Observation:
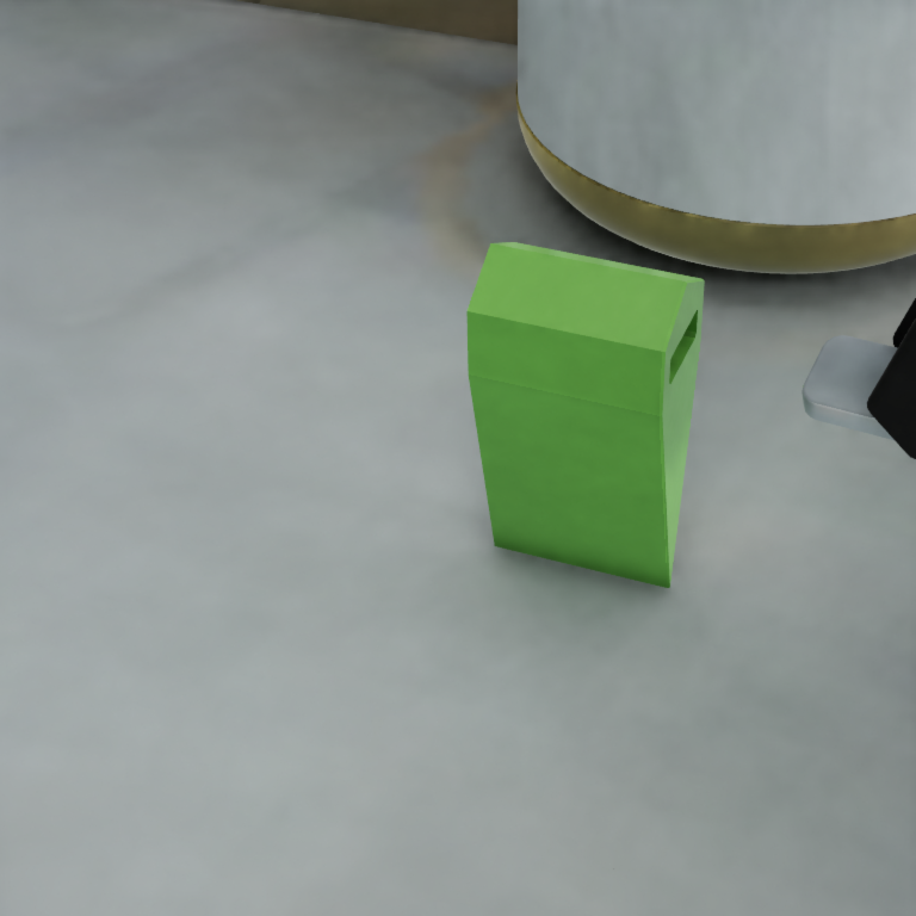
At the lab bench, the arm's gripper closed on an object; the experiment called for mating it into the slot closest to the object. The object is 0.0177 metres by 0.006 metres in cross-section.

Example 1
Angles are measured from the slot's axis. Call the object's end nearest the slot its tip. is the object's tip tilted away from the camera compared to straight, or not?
yes

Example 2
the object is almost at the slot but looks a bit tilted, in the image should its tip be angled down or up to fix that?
its tip should be angled down.
